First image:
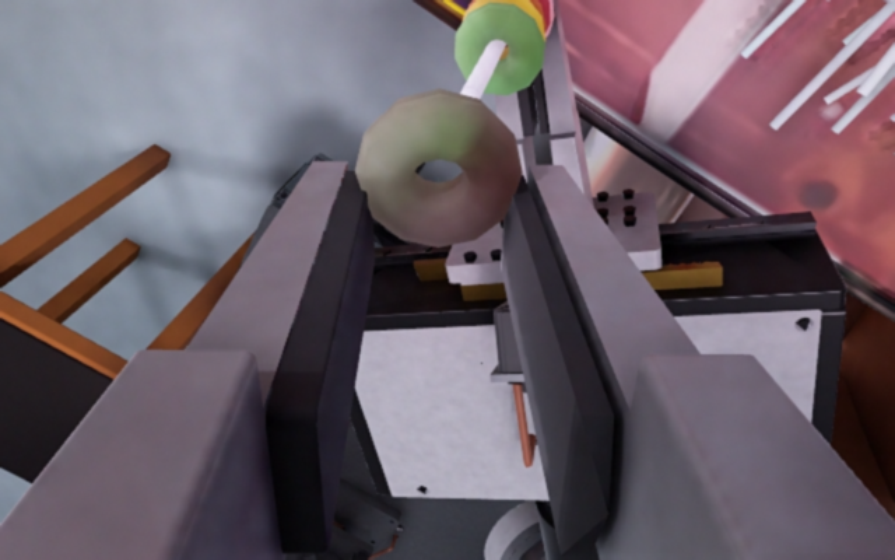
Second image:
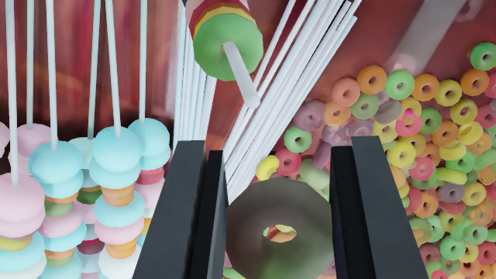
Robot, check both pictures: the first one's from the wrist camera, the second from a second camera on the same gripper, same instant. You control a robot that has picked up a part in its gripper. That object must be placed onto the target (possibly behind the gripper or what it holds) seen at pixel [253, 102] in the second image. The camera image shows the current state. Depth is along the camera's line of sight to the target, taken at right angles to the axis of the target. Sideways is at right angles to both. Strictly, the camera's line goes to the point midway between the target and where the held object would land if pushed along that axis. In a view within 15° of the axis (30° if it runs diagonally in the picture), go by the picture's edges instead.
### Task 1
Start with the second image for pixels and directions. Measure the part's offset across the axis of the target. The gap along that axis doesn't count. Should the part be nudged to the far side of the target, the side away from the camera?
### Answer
No

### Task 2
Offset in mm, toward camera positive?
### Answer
-4 mm

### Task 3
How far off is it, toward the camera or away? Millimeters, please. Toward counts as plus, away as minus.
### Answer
-4 mm

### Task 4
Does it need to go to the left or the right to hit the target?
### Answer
right

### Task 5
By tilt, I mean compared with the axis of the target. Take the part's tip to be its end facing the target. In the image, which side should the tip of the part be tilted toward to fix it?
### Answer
Left

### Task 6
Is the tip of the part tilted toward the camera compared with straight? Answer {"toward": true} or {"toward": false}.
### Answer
{"toward": false}
